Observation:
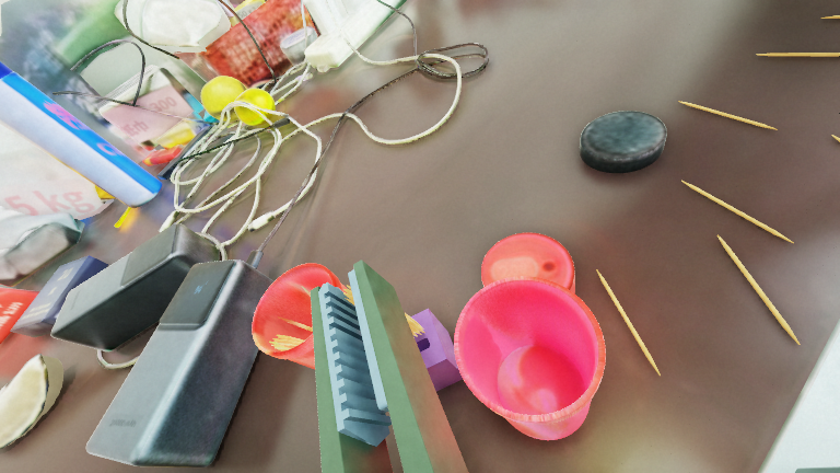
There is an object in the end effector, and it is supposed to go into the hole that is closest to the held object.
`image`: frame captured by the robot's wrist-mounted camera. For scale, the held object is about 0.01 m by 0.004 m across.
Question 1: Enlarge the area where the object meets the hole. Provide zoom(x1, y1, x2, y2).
zoom(360, 290, 470, 400)
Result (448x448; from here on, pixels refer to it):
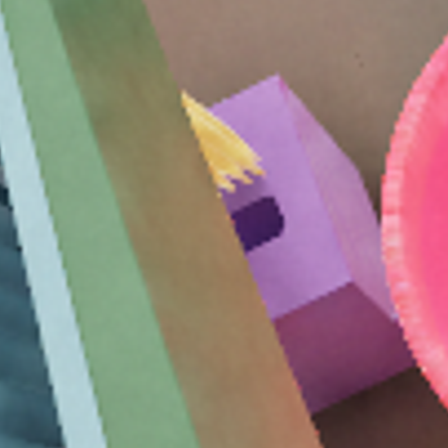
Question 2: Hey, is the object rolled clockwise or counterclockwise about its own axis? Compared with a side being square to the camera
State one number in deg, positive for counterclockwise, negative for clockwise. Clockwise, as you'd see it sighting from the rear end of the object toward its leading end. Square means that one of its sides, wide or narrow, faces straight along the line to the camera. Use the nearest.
-32
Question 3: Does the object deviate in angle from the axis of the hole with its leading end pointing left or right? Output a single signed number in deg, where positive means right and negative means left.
3
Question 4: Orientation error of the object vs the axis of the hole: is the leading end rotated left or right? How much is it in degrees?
Right, 3°
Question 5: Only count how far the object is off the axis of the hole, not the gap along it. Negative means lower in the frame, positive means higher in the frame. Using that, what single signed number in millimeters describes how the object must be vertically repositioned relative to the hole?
-4.8 mm
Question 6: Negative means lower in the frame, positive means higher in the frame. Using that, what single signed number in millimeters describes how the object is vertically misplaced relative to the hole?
+4.8 mm
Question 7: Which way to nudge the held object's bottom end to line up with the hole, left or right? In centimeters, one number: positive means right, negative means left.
-0.05
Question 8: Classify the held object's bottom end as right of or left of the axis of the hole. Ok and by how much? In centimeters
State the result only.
Right, 0.05 cm
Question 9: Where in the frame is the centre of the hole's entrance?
(240, 231)
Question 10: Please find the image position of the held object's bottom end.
(234, 183)
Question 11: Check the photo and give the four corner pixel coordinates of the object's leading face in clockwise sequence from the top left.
(201, 190), (260, 157), (268, 176), (208, 210)
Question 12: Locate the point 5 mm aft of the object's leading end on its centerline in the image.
(217, 172)
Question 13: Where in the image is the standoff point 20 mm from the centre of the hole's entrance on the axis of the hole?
(177, 177)
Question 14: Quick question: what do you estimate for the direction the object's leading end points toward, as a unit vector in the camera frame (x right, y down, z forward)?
[0.41, 0.52, 0.75]
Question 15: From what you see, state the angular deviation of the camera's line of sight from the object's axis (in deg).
29°
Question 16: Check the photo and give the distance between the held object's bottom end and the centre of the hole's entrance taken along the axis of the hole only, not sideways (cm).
0.34 cm
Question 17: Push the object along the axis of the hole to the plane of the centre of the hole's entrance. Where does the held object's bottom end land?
(244, 192)
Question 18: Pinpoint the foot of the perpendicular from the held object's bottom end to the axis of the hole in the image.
(230, 223)
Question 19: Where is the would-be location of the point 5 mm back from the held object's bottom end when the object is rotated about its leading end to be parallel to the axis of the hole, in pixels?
(220, 170)
